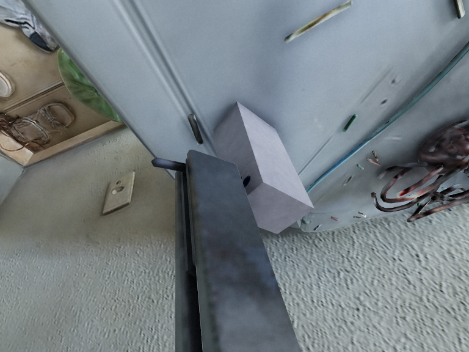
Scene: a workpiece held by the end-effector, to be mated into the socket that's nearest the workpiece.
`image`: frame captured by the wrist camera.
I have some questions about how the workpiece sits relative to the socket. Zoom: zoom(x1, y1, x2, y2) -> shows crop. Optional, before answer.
zoom(190, 110, 290, 210)
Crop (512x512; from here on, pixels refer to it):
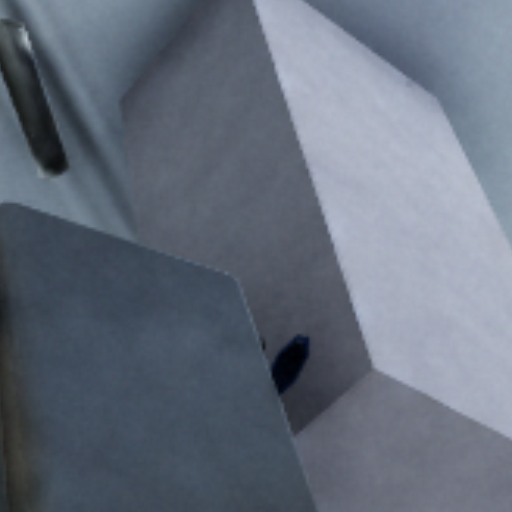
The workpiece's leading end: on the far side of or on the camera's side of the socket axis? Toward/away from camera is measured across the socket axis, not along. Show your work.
Leading end at (265, 356), socket at (287, 365)
Gap along the axis ≈ 1.3 mm
Pushed straight in, it lands at (274, 361)
Its miss has a component of 14.1 px away from the camera
Scale that way ≈ 5.45 px/mm
Offset = 14.1 / 5.45 = 2.6 mm
So: Far side
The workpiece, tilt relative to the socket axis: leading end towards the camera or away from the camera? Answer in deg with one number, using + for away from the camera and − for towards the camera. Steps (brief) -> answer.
If it were straight, the workpiece would be seen about 56° from end-on
It's seen about 53° from end-on
Its rear end leans 56 - 53 = 3° towards the camera, so its leading end points away from the camera
So: 3
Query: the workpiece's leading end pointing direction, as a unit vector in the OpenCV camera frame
[0.80, 0.17, 0.58]
